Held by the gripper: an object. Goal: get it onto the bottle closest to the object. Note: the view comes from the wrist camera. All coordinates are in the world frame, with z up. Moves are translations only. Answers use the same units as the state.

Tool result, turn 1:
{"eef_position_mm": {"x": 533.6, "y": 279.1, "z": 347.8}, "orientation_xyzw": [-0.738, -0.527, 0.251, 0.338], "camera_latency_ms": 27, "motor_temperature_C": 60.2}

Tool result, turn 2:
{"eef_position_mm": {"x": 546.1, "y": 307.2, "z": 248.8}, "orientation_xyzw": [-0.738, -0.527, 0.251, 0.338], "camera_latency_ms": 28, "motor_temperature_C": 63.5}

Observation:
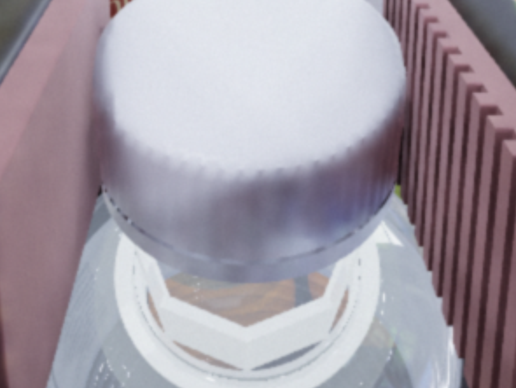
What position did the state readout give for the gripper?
{"x": 546.1, "y": 307.2, "z": 248.8}
